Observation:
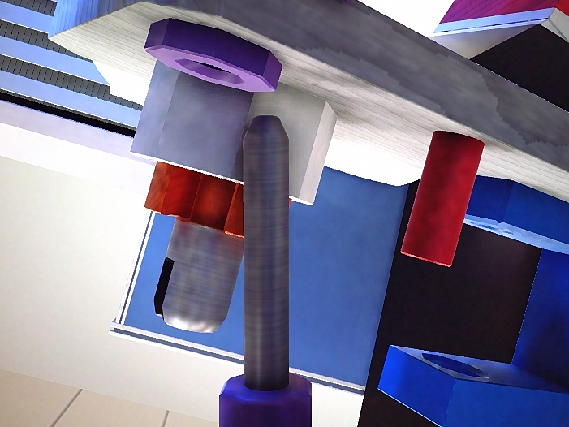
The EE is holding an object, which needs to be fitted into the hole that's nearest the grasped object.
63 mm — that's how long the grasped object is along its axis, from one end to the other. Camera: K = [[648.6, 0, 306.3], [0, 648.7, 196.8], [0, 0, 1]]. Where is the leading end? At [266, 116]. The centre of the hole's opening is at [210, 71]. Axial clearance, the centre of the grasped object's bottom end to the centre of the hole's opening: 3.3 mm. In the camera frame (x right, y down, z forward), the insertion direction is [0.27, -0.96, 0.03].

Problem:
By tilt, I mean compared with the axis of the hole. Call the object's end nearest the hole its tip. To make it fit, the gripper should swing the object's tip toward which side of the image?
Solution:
Right

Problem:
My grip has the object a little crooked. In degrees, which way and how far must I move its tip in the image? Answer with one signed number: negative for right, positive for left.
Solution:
-16°

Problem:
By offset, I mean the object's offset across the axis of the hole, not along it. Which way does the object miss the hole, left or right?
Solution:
right

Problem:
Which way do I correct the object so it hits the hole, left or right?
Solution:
left

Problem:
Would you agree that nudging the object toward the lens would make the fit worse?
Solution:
No

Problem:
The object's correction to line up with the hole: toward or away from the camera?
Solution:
Toward

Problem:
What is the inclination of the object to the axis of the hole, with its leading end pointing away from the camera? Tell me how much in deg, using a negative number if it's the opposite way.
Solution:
-3
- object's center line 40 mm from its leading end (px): [266, 375]
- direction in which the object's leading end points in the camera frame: [0.00, -1.00, -0.06]
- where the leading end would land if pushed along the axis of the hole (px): [272, 95]
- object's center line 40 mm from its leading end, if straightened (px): [193, 371]
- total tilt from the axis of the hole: 16°
